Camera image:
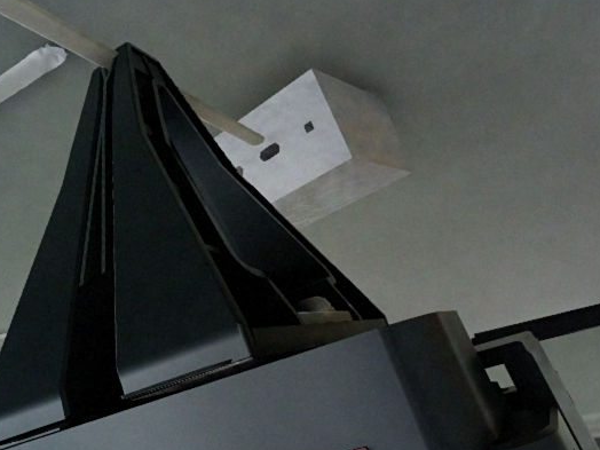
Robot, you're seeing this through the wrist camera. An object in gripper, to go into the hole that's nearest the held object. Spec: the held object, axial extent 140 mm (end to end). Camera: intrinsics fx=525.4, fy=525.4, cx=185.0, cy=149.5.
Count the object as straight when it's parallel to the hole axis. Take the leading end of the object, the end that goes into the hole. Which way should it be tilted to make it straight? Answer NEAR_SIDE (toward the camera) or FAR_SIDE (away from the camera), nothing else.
NEAR_SIDE
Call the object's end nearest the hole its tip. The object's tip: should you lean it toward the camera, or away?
toward
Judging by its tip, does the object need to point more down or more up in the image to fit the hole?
up
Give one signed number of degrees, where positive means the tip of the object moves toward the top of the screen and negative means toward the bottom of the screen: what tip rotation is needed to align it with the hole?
8
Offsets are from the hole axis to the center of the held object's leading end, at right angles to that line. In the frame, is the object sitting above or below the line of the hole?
Above
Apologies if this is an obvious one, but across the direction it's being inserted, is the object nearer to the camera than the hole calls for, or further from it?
further
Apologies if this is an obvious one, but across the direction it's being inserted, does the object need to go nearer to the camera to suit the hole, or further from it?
nearer
